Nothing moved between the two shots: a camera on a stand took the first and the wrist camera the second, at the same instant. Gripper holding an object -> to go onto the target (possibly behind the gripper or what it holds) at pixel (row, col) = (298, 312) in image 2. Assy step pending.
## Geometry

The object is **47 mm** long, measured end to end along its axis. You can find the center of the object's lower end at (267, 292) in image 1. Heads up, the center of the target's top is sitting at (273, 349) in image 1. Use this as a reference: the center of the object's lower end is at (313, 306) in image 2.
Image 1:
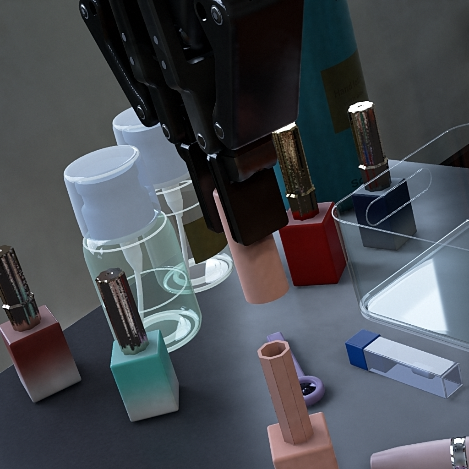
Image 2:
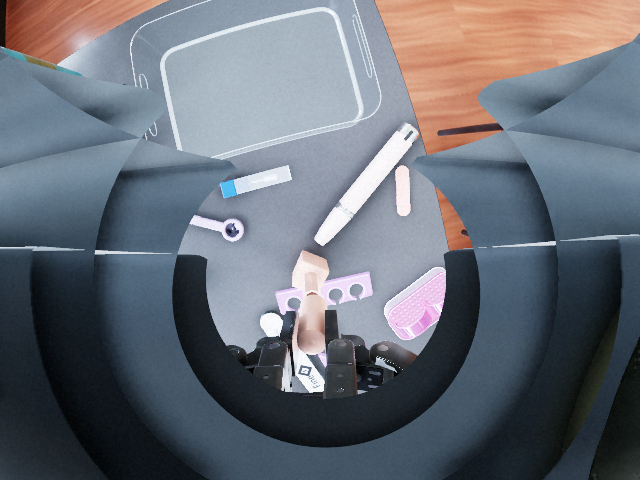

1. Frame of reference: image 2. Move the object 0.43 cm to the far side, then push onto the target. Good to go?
No. Swing the object's tail end 4° right, pivoting on its leading end. Then make that move, and slide it straight on.
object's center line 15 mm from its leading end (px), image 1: (256, 259)
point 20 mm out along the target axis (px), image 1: (261, 307)
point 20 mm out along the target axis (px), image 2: (313, 309)
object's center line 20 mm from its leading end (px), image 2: (312, 320)
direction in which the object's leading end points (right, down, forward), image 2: [0.01, -0.22, 0.97]
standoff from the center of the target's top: 2.51 cm
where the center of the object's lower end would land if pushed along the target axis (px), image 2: (312, 293)
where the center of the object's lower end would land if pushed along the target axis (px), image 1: (282, 344)
